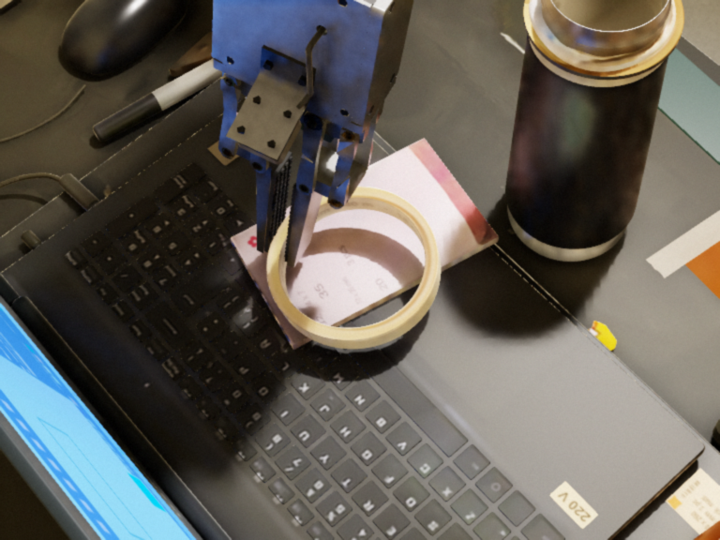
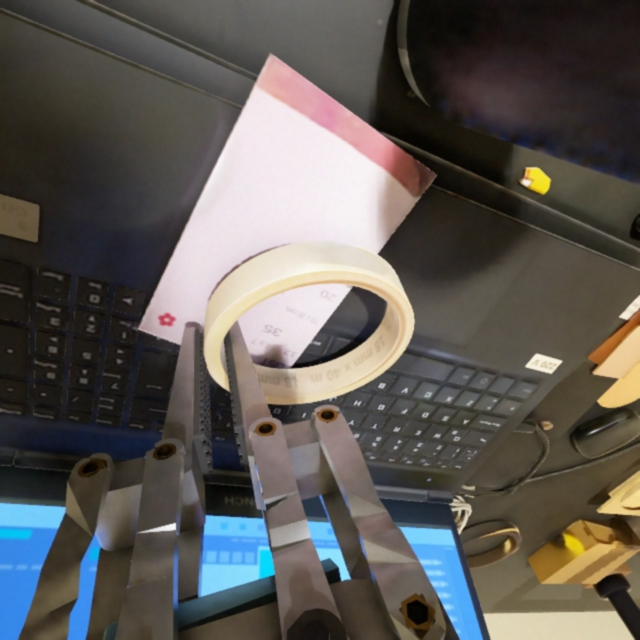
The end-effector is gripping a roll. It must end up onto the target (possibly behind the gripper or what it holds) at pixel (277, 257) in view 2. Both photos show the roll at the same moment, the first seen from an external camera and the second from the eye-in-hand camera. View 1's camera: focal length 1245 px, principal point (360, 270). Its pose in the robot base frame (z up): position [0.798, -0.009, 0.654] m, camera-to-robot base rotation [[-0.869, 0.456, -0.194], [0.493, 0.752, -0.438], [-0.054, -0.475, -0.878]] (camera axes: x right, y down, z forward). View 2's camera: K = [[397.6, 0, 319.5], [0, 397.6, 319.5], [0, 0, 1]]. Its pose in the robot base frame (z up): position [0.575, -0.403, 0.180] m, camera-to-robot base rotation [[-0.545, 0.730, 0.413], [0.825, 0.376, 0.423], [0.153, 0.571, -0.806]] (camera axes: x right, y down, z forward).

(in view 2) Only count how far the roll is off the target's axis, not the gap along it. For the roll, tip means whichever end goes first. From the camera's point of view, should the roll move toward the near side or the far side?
Toward the near side.
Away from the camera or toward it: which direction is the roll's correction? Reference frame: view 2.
Toward the camera.
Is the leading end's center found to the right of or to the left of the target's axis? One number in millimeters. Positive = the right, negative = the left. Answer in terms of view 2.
7.9
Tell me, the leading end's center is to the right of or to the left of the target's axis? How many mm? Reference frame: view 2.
7.9 mm right
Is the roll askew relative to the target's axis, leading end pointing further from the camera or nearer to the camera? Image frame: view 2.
Nearer
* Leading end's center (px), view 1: (356, 272)
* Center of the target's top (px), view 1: (362, 237)
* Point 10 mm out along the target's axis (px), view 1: (361, 228)
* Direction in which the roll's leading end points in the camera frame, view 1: [0.13, 0.30, 0.94]
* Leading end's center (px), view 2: (305, 319)
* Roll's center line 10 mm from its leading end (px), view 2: (308, 334)
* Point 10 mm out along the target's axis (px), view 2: (278, 267)
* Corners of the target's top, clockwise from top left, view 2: (271, 48), (438, 175), (280, 382), (133, 330)
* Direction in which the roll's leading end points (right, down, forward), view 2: [-0.16, -0.72, 0.67]
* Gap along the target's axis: 12.7 mm
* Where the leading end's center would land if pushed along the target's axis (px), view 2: (302, 305)
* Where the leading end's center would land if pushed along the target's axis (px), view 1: (357, 282)
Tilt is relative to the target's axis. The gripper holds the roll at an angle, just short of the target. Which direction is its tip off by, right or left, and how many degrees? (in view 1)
Right, 6 degrees
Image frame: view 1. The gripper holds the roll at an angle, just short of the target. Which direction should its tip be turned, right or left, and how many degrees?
Left, 6 degrees
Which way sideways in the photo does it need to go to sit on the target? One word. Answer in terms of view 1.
right
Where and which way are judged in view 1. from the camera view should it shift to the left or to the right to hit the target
to the right
